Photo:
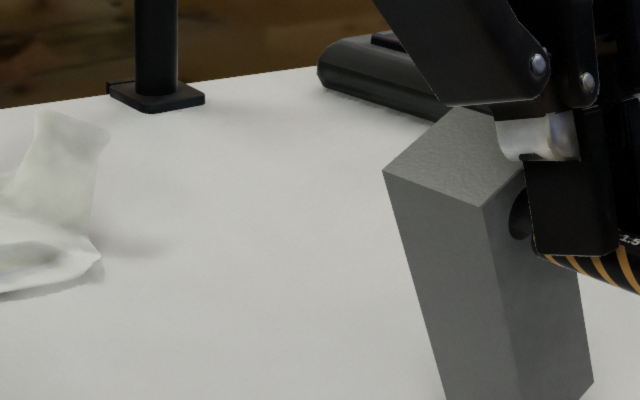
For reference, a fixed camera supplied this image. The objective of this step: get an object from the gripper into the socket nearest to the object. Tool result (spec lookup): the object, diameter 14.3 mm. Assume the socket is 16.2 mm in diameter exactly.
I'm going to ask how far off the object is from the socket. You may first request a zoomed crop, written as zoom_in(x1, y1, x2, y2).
zoom_in(410, 100, 640, 330)
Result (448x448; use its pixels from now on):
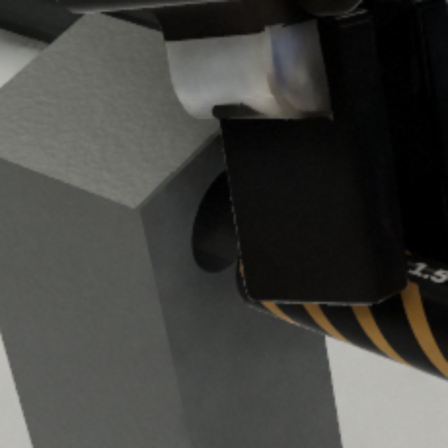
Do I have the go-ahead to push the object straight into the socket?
No. Shift the object 3.2 mm up in the image. Then guide it straight in.
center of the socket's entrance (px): (227, 218)
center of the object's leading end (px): (263, 257)
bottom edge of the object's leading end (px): (246, 305)
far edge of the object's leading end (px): (288, 265)
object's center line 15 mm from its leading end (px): (356, 290)
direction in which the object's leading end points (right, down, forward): [-0.70, -0.28, 0.66]
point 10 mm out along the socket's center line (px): (286, 240)
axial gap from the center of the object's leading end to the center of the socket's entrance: 7.7 mm
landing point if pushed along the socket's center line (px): (218, 239)
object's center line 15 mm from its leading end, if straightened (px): (356, 292)
